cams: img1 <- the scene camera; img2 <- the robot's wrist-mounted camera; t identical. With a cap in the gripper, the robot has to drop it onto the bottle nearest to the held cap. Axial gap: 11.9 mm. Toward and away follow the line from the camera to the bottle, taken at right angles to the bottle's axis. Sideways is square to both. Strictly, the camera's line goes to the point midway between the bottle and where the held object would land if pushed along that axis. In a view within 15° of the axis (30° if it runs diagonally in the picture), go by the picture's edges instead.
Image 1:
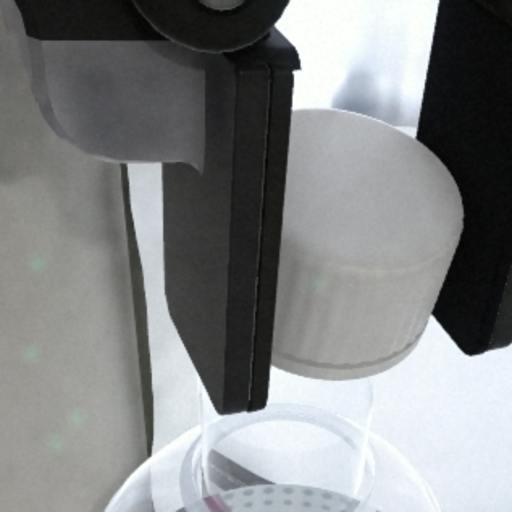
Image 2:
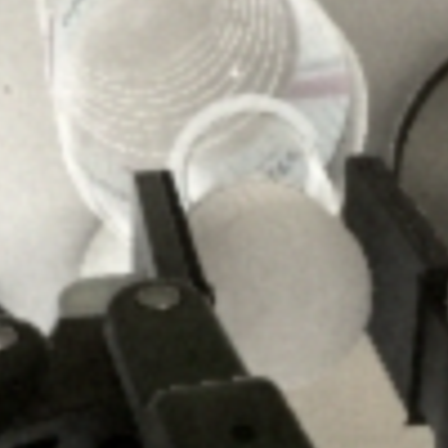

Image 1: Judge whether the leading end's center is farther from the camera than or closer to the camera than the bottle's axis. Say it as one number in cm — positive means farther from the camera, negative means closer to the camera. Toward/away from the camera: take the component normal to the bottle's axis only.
0.5

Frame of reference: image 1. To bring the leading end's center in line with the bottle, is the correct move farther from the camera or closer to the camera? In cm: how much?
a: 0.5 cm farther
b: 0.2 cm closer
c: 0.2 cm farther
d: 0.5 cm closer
d

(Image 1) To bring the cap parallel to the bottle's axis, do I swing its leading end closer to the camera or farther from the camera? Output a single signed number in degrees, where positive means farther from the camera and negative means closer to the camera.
-10

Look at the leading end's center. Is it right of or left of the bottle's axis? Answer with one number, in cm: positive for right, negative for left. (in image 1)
0.3

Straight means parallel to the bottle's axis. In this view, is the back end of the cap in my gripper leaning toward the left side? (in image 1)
No

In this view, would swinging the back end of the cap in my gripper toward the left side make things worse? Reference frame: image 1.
No
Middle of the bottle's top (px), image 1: x=289, y=388
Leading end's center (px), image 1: x=322, y=292
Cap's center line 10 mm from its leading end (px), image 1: x=336, y=234
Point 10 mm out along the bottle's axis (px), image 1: x=292, y=328
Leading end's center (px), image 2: x=254, y=264
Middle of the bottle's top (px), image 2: x=269, y=210
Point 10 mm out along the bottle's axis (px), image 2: x=284, y=236
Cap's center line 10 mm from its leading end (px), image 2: x=267, y=282
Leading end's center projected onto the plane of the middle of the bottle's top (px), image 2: x=237, y=231
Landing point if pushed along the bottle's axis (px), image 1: x=316, y=363

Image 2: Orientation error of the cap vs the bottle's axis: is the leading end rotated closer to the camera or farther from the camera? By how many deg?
11° farther

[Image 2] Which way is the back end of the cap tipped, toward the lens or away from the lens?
Toward the lens
